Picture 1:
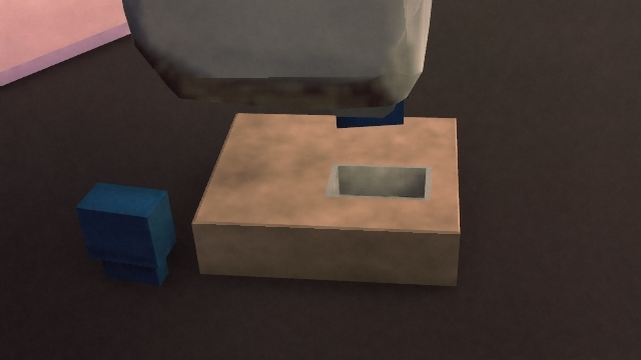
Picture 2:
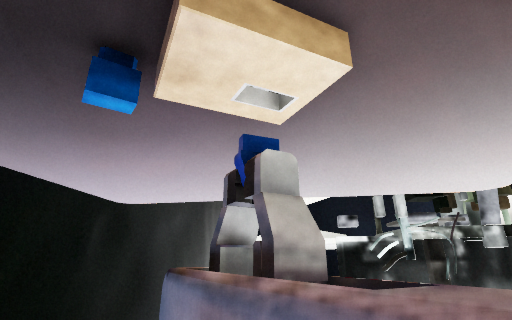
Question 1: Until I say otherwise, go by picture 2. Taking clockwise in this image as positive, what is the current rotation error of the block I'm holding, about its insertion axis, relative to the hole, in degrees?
-7°
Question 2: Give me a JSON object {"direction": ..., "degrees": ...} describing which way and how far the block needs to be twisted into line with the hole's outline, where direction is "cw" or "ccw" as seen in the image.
{"direction": "cw", "degrees": 7}
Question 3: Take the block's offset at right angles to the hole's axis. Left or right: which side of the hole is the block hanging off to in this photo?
left
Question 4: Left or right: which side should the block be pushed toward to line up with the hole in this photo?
right
